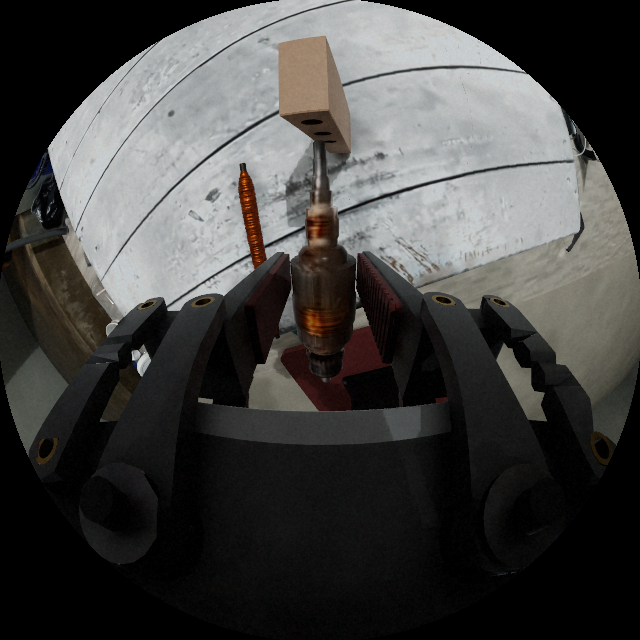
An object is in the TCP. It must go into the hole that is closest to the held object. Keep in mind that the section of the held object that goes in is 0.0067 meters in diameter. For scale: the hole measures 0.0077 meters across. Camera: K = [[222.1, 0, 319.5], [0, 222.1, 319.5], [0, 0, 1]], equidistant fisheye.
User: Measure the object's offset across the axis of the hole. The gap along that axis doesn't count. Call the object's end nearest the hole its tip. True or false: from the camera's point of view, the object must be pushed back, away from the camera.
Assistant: False
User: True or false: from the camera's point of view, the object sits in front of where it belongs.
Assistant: False
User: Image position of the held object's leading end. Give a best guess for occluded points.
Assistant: (319, 141)
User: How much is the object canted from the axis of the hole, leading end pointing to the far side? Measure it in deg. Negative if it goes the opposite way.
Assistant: 1
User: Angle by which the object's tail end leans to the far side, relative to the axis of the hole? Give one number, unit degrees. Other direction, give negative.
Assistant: -1
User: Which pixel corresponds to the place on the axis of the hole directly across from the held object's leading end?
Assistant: (322, 139)
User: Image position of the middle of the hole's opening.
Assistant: (322, 133)
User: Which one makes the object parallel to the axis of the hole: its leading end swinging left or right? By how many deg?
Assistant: 0 degrees
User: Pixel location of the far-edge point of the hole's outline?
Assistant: (322, 135)
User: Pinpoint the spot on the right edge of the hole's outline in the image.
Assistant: (331, 133)
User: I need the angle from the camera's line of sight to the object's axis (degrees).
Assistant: 78 degrees
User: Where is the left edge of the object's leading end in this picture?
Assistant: (312, 141)
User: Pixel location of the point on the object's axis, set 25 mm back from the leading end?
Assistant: (321, 191)
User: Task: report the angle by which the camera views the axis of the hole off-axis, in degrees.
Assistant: 77 degrees
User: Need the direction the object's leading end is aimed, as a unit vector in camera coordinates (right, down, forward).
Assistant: [-0.03, -0.83, -0.56]
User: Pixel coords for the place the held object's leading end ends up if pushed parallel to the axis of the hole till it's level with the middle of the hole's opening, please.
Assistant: (319, 135)
